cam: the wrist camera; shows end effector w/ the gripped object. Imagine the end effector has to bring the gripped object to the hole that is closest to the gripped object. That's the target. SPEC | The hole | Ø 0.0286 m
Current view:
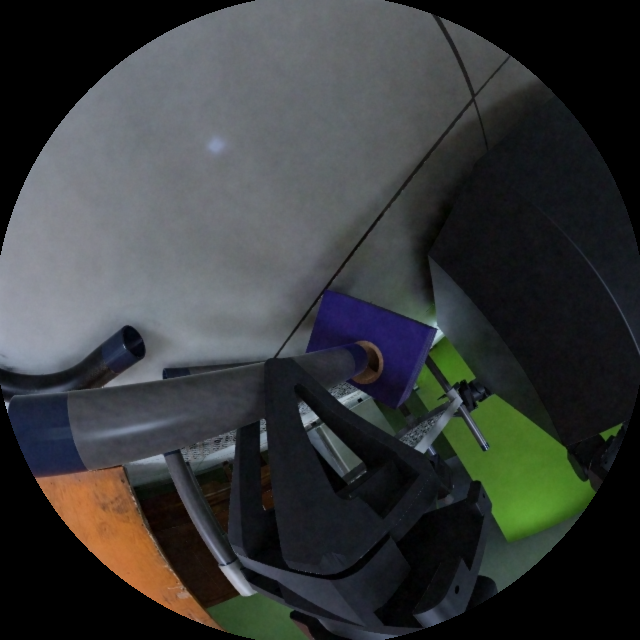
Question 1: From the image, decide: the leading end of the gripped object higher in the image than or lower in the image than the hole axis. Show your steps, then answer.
Leading end at (354, 358), hole at (363, 362)
Gap along the axis ≈ 12.6 mm
Pushed straight in, it lands at (361, 357)
Its miss has a component of 5.4 px up in the image
Scale that way ≈ 1.24 px/mm
Offset = 5.4 / 1.24 = 4.4 mm
=> higher
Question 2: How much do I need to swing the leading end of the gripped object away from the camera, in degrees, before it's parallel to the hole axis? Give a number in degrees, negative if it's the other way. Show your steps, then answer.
If it were straight, the gripped object would be seen about 30° from end-on
It's seen about 29° from end-on
Its tail end leans 30 - 29 = 1° toward the camera, so its leading end points away from the camera
=> -1
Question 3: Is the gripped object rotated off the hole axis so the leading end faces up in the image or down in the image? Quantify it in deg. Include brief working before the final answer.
Leading end at (354, 358)
50 mm back along its center line: (314, 373)
If it were straight, that would be at (311, 367)
The difference has a component of 6.1 px down in the image
At about 1.73 px/mm, that's 6.1 / 1.73 = 3.5 mm
Its tail end leans asin(3.5 / 50) = 4° that way, so its leading end points up in the image
=> up, 4°
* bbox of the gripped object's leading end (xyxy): [340, 343, 368, 374]
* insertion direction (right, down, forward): [0.62, 0.04, 0.79]
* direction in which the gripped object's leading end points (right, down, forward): [0.58, -0.02, 0.82]
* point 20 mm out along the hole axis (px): (350, 365)
